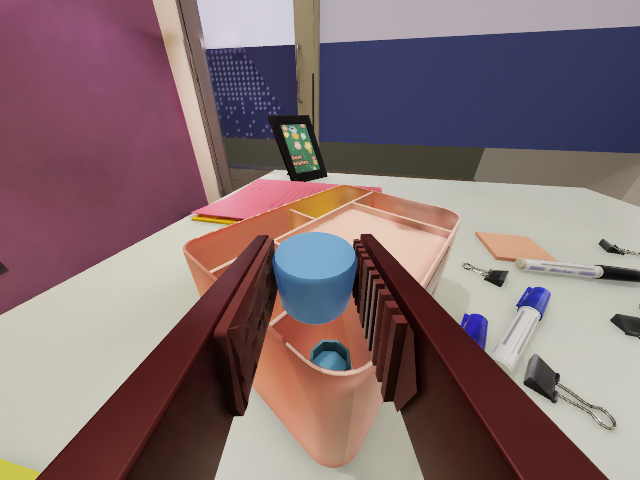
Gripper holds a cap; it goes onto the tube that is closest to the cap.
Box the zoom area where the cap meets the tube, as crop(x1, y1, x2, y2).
crop(210, 220, 410, 420)
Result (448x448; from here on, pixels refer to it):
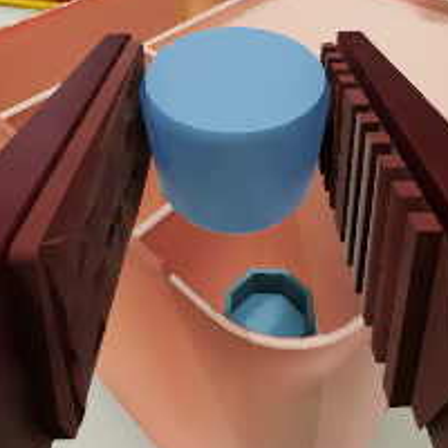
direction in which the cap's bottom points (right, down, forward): [-0.01, 0.85, 0.53]
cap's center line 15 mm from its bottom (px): (235, 103)
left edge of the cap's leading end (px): (161, 169)
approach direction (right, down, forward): [-0.01, 0.86, 0.51]
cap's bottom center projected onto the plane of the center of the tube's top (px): (236, 311)
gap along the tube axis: 41.0 mm
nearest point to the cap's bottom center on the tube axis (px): (278, 171)
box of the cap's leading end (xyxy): [160, 122, 311, 238]
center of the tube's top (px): (269, 309)

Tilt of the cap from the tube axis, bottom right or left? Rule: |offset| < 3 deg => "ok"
ok
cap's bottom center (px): (236, 172)

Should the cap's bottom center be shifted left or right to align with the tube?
right
